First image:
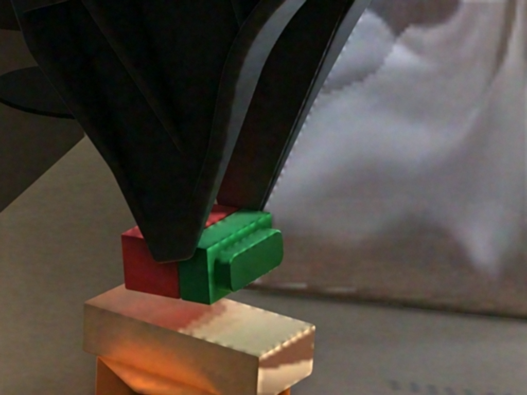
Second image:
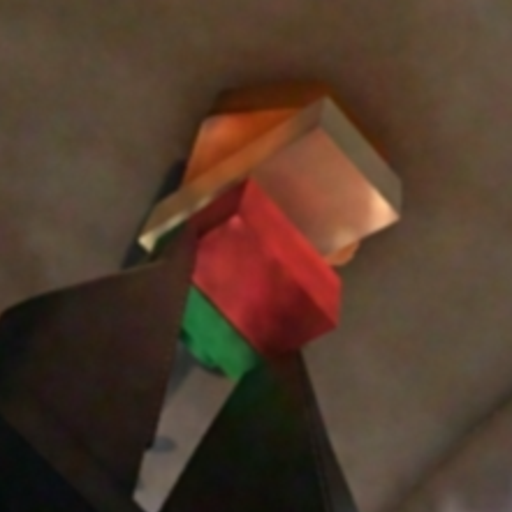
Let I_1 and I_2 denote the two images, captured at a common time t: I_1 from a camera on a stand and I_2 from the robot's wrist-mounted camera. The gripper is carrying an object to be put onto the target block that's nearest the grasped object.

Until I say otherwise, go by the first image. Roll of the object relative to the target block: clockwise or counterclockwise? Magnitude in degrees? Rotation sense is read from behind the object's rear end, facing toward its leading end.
0°
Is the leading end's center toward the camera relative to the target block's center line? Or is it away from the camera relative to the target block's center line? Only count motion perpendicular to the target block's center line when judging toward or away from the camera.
toward
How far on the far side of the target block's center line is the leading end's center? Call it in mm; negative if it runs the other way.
-0.9
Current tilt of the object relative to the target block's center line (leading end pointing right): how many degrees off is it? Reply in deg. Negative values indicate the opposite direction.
6
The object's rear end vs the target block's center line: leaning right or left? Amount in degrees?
left, 6°
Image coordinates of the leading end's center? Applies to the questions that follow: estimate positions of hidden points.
[200, 278]
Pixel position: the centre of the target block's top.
[198, 312]
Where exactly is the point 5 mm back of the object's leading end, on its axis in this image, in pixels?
[199, 261]
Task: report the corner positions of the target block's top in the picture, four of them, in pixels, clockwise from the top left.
[81, 301], [143, 272], [317, 323], [259, 356]
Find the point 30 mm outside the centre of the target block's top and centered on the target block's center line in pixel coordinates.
[204, 208]
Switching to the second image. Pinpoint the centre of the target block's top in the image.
[260, 230]
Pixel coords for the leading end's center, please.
[247, 258]
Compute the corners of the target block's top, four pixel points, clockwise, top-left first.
[134, 240], [319, 124], [403, 220], [212, 316]
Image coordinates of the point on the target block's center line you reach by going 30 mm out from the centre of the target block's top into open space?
[232, 324]
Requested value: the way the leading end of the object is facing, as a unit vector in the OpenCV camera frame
[0.21, -0.41, 0.89]
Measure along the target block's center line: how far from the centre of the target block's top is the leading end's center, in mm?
10.3 mm
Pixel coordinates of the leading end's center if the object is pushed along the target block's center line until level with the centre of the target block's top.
[256, 229]
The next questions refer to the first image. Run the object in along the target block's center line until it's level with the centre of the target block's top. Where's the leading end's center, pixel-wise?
[198, 313]
